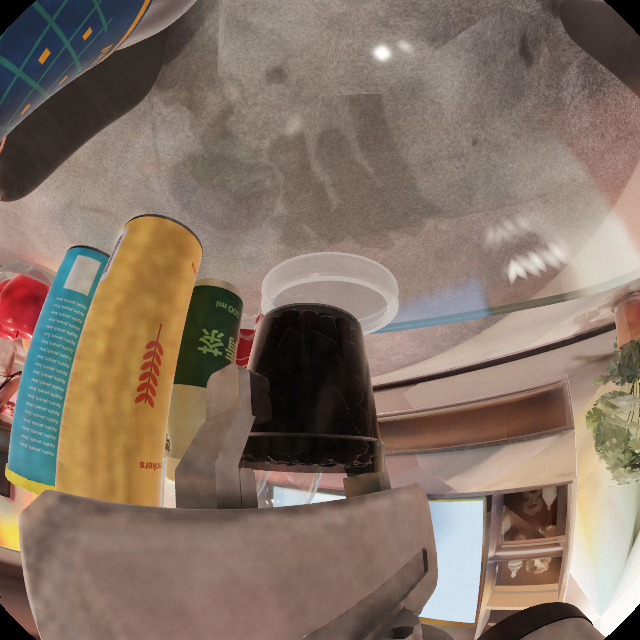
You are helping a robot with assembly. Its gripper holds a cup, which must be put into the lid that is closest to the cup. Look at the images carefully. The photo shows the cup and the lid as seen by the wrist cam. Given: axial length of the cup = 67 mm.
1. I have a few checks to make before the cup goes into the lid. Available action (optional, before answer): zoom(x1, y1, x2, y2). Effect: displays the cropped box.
zoom(90, 160, 440, 510)
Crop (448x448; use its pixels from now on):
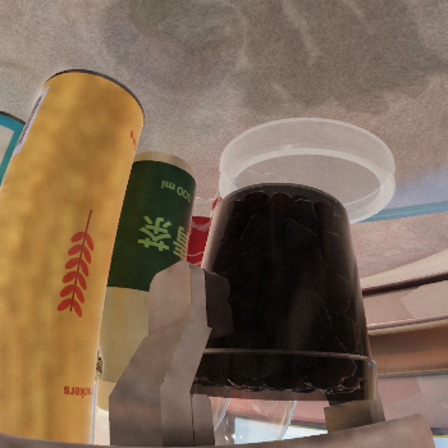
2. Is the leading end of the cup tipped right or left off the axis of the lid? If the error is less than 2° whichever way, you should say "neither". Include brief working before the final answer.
Leading end at [281, 217]
50 mm back along its center line: [276, 350]
If it were straight, that would be at [276, 351]
The difference has a component of 0.5 px right
At about 2.98 px/mm, that's 0.5 / 2.98 = 0.2 mm
Its rear end leans asin(0.2 / 50) = 0° that way
Answer: neither
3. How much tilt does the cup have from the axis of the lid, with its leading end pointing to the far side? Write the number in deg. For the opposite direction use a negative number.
4
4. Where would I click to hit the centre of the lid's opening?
[307, 196]
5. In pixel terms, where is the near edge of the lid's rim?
[310, 154]
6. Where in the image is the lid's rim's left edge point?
[230, 195]
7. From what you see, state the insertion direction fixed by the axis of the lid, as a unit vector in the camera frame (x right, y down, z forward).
[0.02, -0.90, 0.44]
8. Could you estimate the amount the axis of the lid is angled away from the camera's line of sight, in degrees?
63
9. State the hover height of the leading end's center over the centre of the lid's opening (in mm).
9.1
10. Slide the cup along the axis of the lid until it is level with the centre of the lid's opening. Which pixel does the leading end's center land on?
[282, 196]
